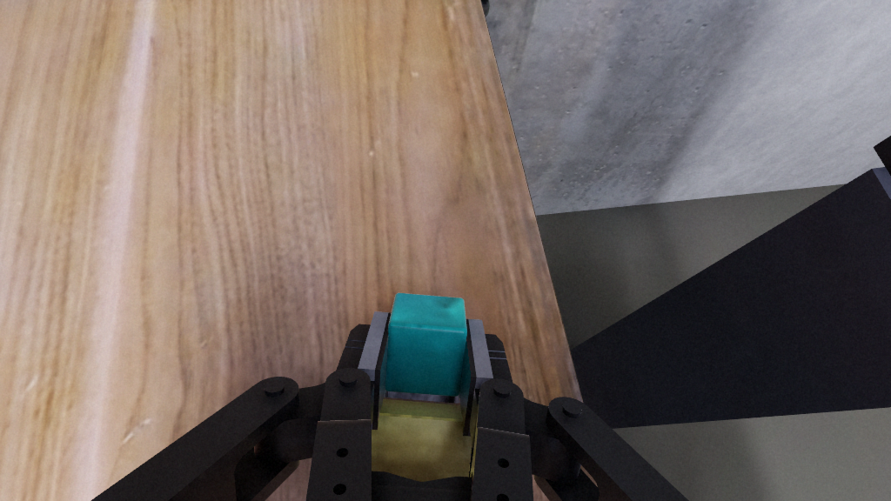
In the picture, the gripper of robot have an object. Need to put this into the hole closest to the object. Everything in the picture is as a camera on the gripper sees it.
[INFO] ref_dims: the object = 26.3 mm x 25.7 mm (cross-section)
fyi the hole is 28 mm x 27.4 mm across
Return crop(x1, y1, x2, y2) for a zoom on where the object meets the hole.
crop(340, 280, 520, 460)
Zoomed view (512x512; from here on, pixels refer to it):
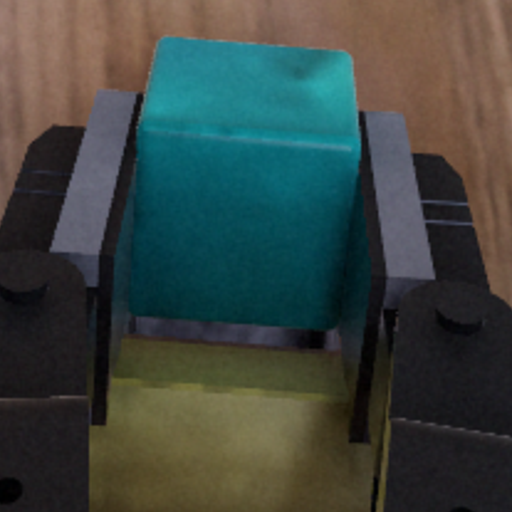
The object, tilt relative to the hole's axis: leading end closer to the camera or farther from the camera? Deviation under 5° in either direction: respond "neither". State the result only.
farther
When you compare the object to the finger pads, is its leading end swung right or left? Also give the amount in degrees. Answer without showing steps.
0°
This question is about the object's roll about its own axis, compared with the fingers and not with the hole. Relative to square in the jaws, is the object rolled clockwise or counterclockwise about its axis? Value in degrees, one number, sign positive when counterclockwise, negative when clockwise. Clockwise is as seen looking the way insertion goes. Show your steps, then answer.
Across its leading end, its midline runs from (136, 259) to (335, 274)
Square in the fingers, that would run from (136, 259) to (335, 273)
So it's rolled about 0°
=> 0
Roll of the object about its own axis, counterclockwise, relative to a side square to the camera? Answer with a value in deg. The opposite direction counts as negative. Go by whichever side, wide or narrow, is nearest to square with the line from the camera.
1
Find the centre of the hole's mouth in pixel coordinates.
(230, 311)
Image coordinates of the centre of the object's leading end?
(236, 266)
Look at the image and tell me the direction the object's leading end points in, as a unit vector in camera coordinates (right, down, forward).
[-0.09, 0.94, 0.33]
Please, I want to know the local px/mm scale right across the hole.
7.5
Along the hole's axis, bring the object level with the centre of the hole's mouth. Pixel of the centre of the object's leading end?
(231, 317)
